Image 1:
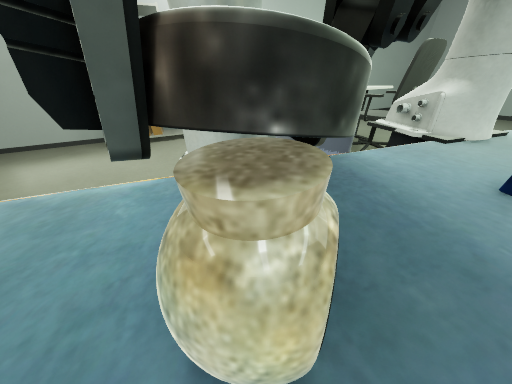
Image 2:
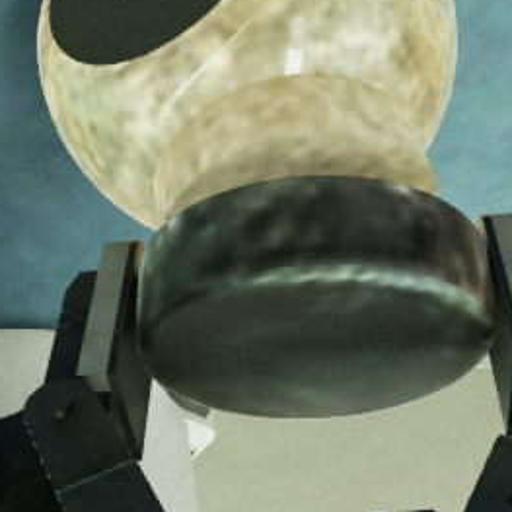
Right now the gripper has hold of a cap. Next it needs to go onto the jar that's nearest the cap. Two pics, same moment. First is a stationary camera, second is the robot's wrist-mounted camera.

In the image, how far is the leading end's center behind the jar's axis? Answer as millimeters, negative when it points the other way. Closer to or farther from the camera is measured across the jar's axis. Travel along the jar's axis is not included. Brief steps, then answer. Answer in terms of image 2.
Image 2: leading end at (313, 275), jar at (301, 226)
Image 1: leading end at (248, 127), jar at (252, 157)
Let g be the gap along the axis, d the offset away from image 2's camera, and s the offset to the right in image 2
s ≈ -0.5 mm
In image 2 it looks 9.3 mm out along the axis: 0.81 g + 0.59 d = 9.3
In image 1 it looks -1.1 mm across the axis (right is positive): -0.69 d - 0.72 s = -1.1
Solving: g = 9.9 mm, d = 2.1 mm
Final answer: 2.1
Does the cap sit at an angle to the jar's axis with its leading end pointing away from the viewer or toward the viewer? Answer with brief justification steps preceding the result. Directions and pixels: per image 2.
If it were straight, the cap would be seen about 57° from end-on
It's seen about 60° from end-on
Its back end leans 60 - 57 = 3° away from the viewer, so its leading end points toward the viewer
Final answer: toward
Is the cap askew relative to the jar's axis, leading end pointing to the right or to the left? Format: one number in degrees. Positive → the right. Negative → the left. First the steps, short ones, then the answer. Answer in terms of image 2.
Leading end at (313, 275)
10 mm back along its center line: (316, 323)
If it were straight, that would be at (326, 319)
The difference has a component of 10.9 px to the left
At about 5.54 px/mm, that's 10.9 / 5.54 = 2.0 mm
Its back end leans asin(2.0 / 10) = 12° that way, so its leading end points to the right
Final answer: 12
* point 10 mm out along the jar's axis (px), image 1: (251, 128)
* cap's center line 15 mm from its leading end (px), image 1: (250, 75)
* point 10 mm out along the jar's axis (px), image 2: (314, 268)
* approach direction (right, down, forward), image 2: [-0.24, -0.78, 0.58]
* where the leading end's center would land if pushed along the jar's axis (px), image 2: (301, 233)
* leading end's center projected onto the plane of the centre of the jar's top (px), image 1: (249, 155)
